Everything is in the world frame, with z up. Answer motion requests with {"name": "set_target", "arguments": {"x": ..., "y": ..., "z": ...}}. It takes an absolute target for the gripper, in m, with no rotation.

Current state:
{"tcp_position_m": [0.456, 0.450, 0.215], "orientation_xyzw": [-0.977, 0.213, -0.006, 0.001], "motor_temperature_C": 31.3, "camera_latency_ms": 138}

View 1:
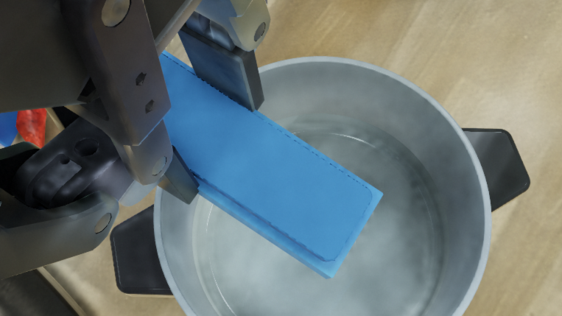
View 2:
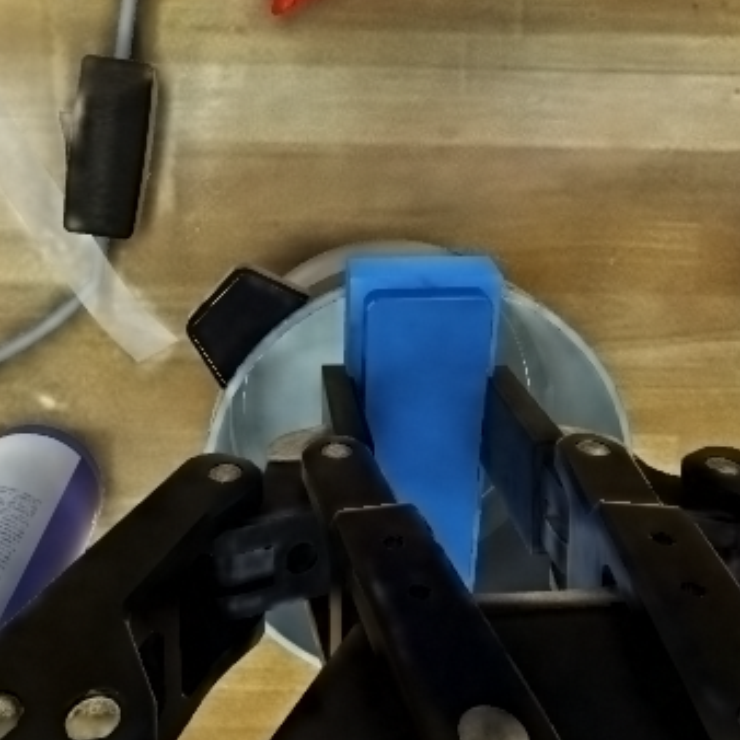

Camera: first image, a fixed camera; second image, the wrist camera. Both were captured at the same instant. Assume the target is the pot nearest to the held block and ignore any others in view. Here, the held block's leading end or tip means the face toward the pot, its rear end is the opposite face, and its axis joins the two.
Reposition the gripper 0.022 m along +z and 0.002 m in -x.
{"name": "set_target", "arguments": {"x": 0.454, "y": 0.450, "z": 0.237}}
